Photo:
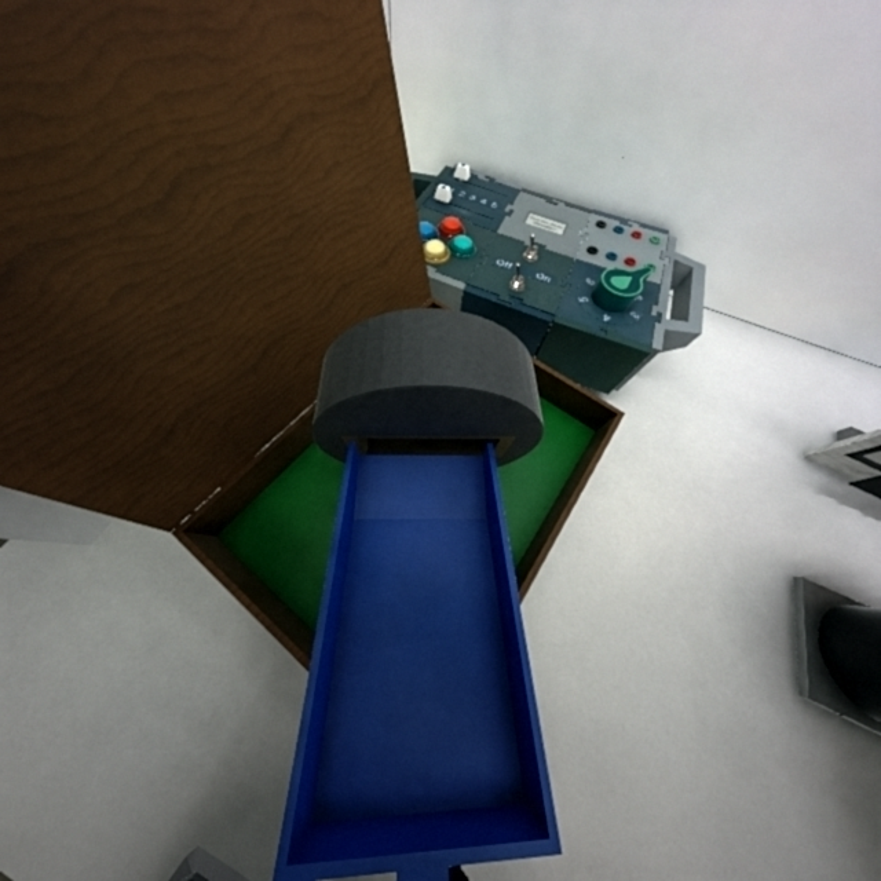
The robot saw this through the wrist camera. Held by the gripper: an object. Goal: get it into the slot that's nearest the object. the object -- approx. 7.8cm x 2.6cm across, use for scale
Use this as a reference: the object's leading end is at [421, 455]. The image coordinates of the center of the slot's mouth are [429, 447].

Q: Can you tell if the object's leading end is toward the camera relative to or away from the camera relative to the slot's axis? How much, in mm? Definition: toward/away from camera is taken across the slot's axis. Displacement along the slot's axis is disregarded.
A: Hard to tell from this view: probably between 8.0 mm toward and 2.0 mm away. A closer look or another angle would help.

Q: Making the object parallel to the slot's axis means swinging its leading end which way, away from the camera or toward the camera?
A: Toward

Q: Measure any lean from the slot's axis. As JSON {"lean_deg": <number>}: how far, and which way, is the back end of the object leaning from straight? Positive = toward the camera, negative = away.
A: {"lean_deg": 12}

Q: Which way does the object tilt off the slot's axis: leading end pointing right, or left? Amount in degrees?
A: 0°

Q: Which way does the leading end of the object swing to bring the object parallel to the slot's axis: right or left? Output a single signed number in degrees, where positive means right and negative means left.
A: 0

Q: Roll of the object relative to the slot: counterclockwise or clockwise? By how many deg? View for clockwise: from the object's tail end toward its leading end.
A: Clockwise, 1°
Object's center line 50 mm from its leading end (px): [421, 542]
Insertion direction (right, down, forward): [-0.02, -0.92, 0.39]
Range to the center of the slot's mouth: 17.7 cm
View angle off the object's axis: 58°
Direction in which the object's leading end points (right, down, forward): [-0.04, -0.82, 0.58]
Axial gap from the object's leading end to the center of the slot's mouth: 6.5 mm
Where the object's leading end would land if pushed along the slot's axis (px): [421, 444]
